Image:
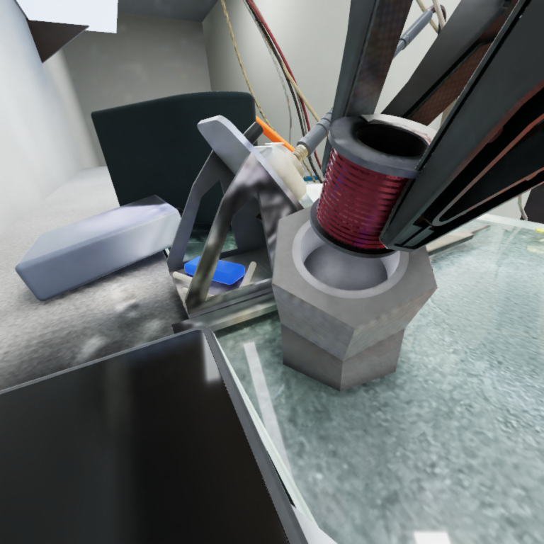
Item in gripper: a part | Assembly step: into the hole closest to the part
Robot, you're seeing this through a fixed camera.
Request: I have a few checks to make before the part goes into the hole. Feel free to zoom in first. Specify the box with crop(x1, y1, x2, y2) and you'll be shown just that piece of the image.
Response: crop(220, 130, 450, 360)
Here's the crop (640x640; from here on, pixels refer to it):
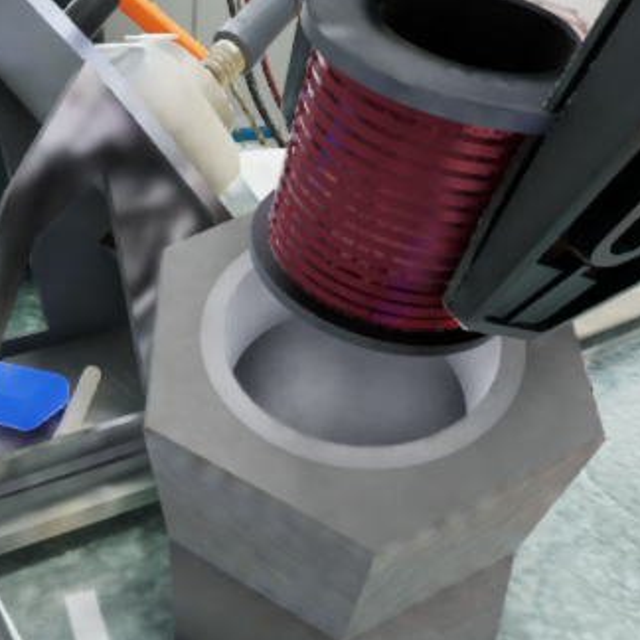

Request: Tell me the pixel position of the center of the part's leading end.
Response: (381, 258)

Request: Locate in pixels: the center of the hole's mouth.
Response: (356, 329)

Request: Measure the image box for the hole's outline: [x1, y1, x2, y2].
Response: [222, 232, 500, 446]

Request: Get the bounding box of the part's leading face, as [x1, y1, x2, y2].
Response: [248, 180, 517, 356]

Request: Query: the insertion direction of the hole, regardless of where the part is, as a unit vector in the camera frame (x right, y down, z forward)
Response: [0.12, 0.54, 0.83]

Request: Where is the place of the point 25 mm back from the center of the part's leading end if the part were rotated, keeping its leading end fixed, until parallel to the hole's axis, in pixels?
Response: (424, 54)

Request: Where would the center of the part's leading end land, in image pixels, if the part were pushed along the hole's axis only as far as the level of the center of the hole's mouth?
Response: (372, 298)

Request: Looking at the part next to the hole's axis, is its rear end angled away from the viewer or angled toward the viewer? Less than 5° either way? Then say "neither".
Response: Away

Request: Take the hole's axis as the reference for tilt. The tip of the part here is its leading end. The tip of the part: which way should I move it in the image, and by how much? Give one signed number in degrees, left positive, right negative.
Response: -9°

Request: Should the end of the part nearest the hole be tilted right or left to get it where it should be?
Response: right

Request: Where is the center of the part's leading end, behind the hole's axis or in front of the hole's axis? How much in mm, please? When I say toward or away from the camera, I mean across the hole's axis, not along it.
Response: Behind, 5.0 mm

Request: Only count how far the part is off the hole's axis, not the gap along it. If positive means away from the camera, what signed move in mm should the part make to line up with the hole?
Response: -5.0 mm

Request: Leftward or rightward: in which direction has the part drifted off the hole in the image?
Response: Rightward

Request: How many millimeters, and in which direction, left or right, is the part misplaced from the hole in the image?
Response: 1.1 mm, right

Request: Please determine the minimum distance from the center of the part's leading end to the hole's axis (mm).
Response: 5.1 mm
